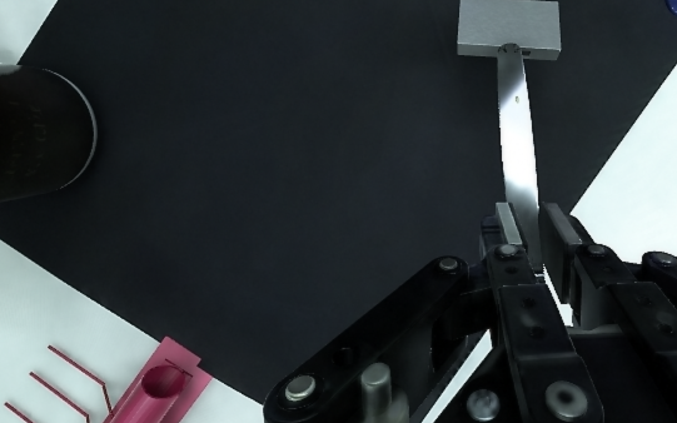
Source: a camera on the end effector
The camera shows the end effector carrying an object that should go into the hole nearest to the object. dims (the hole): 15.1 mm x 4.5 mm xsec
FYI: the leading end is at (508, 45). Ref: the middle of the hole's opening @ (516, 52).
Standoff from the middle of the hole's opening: 2.1 mm
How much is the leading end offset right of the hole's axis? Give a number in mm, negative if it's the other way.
-4.1
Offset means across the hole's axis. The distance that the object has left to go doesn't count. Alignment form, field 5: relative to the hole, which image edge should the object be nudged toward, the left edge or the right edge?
Right edge
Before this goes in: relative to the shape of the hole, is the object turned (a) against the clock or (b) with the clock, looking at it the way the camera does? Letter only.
a
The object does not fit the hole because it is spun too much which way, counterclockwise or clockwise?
counterclockwise
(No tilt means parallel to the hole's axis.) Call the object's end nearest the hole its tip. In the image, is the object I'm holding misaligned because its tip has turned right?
No
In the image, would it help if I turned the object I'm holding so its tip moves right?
Yes
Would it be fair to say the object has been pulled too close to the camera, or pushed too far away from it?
pulled
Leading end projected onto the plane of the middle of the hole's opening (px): (508, 41)
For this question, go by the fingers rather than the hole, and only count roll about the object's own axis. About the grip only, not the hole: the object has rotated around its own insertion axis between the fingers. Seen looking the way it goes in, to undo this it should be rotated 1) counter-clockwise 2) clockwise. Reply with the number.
2
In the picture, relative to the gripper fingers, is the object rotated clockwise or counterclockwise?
It's rotated counterclockwise.
